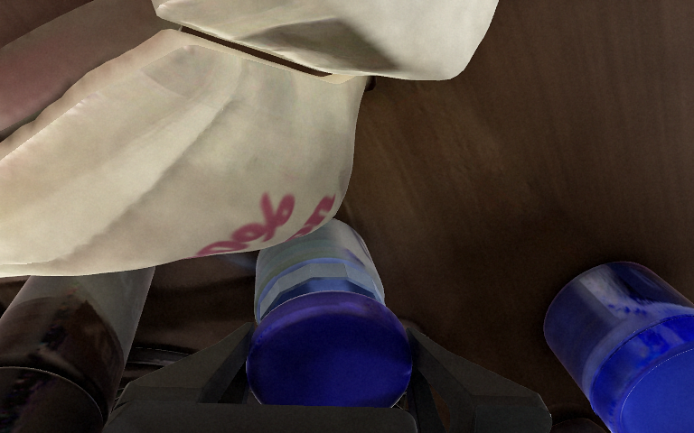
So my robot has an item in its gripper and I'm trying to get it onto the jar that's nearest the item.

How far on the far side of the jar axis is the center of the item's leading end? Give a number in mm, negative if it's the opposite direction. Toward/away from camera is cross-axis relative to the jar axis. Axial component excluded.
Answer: -3
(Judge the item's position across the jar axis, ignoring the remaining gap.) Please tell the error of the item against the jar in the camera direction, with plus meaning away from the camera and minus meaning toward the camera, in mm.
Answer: -3 mm
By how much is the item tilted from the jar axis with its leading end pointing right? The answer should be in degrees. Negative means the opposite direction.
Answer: 6.4
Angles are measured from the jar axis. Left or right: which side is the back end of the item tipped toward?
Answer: Left
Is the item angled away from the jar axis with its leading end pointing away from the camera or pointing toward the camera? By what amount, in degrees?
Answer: Away, 2.0°
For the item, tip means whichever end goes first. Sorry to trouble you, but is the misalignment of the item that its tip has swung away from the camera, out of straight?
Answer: Yes
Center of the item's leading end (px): (330, 350)
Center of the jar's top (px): (324, 330)
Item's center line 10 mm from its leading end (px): (331, 369)
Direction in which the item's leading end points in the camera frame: [-0.04, -0.44, 0.89]
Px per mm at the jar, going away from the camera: 1.9
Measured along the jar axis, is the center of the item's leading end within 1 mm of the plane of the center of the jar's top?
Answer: No
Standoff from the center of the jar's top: 16 mm
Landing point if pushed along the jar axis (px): (325, 323)
